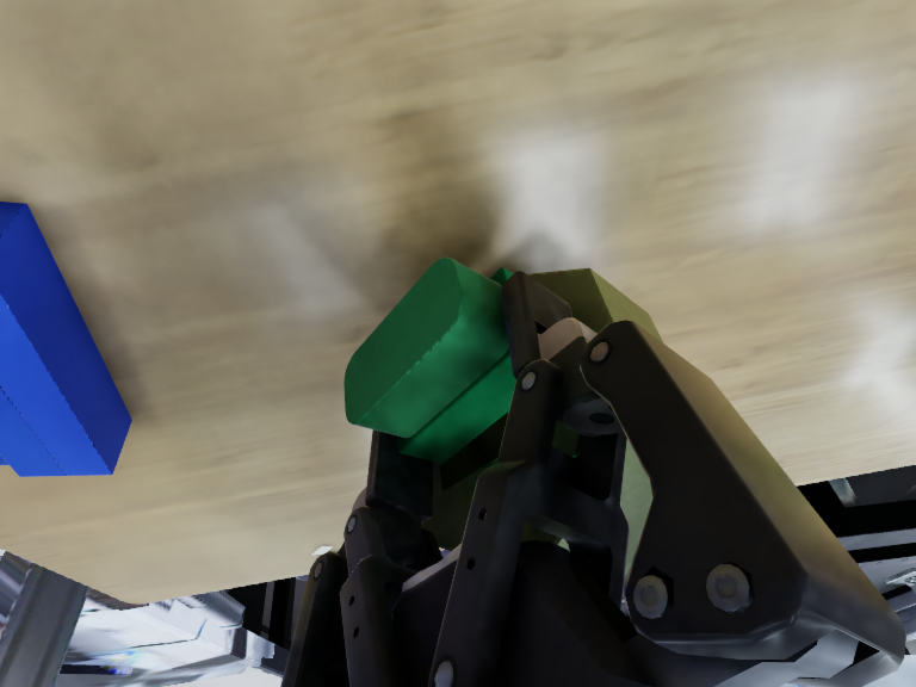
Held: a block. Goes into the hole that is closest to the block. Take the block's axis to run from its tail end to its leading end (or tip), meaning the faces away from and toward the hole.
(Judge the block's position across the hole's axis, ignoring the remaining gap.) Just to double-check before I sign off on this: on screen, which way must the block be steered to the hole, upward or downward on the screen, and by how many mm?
Downward, 7.4 mm
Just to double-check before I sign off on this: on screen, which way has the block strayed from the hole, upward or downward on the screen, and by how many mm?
Upward, 7.4 mm
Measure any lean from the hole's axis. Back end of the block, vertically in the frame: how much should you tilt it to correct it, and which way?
4°, up
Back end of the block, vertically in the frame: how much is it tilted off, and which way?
4°, down
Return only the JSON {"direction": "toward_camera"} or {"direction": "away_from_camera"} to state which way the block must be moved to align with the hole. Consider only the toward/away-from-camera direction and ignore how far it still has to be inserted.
{"direction": "toward_camera"}
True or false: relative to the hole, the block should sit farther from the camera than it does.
False
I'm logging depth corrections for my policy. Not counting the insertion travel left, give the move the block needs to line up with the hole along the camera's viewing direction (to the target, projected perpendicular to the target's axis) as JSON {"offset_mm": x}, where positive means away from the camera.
{"offset_mm": -4.2}
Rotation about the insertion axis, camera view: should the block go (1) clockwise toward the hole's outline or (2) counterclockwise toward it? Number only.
1
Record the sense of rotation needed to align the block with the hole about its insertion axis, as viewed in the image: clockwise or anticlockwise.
clockwise
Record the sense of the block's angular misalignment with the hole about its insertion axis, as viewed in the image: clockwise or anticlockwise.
anticlockwise
